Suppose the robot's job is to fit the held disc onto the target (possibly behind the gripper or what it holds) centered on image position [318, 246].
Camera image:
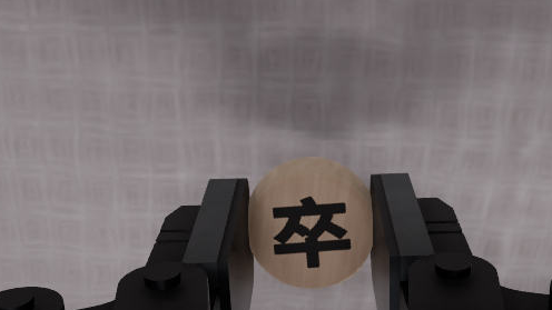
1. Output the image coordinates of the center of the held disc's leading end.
(311, 212)
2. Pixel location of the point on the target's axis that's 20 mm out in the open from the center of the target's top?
(318, 299)
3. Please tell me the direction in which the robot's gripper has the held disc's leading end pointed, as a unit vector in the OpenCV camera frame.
[-0.03, -0.31, 0.95]
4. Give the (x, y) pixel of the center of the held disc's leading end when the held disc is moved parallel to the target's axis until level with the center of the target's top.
(312, 167)
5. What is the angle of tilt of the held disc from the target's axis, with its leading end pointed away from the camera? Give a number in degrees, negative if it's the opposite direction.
10
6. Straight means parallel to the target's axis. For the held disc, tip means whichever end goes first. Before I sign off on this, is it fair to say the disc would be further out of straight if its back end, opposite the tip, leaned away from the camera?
No
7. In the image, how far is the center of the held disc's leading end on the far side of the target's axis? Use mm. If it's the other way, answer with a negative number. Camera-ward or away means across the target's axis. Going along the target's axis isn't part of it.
-19.8
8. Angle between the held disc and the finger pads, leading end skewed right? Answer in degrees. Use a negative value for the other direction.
0
